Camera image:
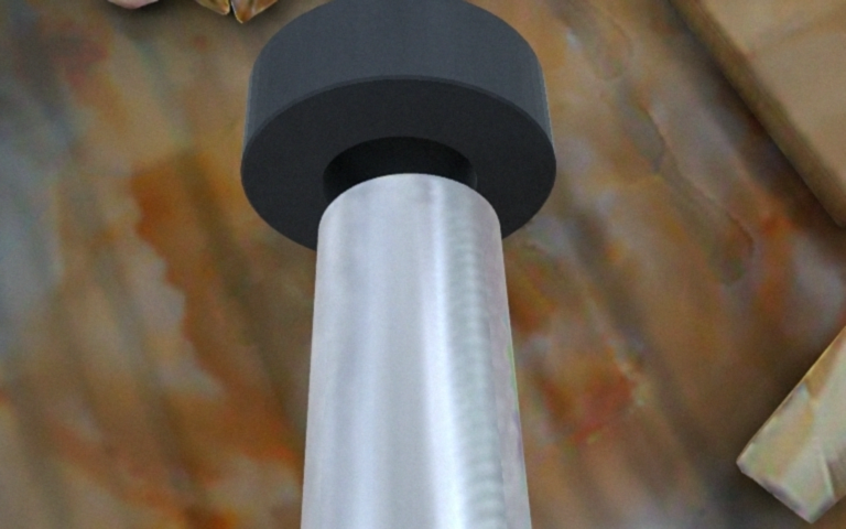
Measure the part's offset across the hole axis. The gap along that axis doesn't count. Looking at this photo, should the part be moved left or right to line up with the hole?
It should be moved left.
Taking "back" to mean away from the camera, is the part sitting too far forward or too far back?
too far forward
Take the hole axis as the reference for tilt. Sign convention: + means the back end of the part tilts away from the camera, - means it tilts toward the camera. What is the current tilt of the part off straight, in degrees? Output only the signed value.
-5.5
